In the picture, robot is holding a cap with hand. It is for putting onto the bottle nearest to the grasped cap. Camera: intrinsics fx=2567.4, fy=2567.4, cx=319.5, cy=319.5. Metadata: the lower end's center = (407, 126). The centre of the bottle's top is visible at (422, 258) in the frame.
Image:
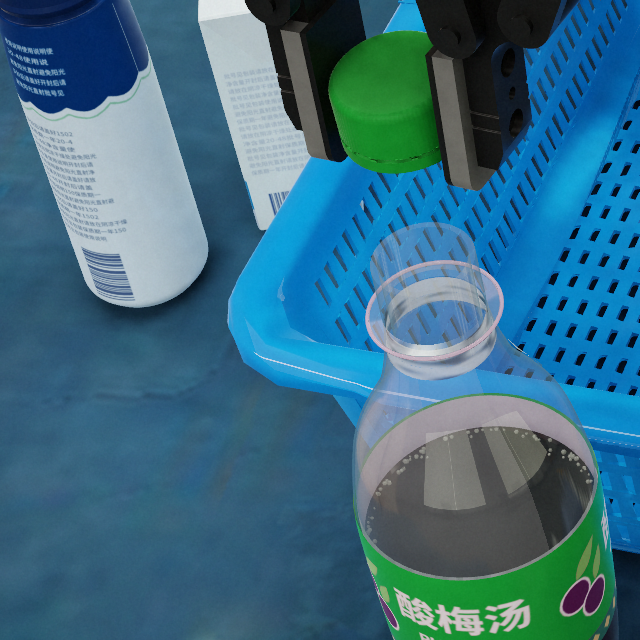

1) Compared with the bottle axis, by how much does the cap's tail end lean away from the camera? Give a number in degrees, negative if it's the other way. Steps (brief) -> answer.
Lower end at (407, 126)
10 mm back along its center line: (398, 94)
If it were straight, that would be at (399, 92)
The difference has a component of 1.1 px toward the camera
At about 2.82 px/mm, that's 1.1 / 2.82 = 0.4 mm
Its tail end leans asin(0.4 / 10) = 2° that way, so its lower end points away from the camera
So: -2
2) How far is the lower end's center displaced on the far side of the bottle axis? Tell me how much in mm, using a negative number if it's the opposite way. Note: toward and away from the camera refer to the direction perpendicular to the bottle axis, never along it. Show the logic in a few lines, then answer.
Lower end at (407, 126), bottle at (422, 258)
Gap along the axis ≈ 31.3 mm
Pushed straight on, it lands at (430, 226)
Its miss has a component of 29.9 px away from the camera
Scale that way ≈ 2.89 px/mm
Offset = 29.9 / 2.89 = 10.3 mm
So: +10.3
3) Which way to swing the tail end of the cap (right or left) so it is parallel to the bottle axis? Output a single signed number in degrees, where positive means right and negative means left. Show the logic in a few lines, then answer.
Lower end at (407, 126)
10 mm back along its center line: (398, 94)
If it were straight, that would be at (399, 92)
The difference has a component of 2.0 px left
At about 4.48 px/mm, that's 2.0 / 4.48 = 0.4 mm
Its tail end leans asin(0.4 / 10) = 2° that way, so its lower end points right
So: +2
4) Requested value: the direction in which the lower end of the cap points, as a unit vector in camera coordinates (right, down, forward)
[0.23, 0.66, 0.71]
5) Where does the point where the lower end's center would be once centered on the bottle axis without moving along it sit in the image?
(399, 158)
